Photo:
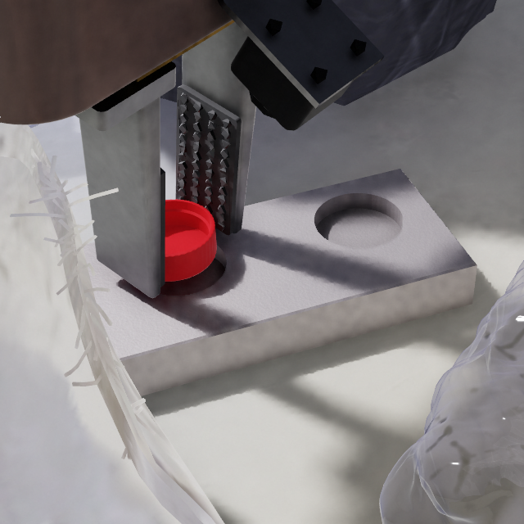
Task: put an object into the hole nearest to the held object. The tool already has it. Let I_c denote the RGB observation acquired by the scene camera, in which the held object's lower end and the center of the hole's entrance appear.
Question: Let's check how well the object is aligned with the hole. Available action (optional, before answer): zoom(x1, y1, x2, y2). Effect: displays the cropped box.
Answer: zoom(50, 170, 260, 380)
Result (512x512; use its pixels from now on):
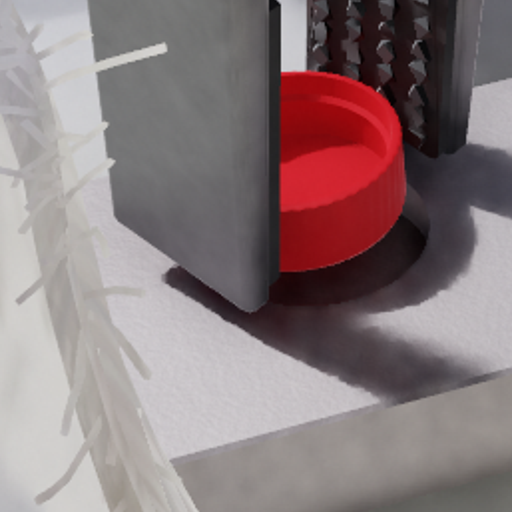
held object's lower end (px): (297, 202)
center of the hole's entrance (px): (316, 230)
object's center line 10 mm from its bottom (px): (290, 146)
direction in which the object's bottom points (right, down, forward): [0.04, 0.76, 0.65]
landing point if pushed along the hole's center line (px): (298, 218)
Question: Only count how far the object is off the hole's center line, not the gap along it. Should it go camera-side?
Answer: Yes.
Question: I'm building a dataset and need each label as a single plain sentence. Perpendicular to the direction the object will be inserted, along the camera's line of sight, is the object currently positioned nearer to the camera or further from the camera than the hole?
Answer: It is positioned further from the camera.
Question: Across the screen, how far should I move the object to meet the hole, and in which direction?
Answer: 2 mm to the right
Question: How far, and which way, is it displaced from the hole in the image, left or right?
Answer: 2 mm left
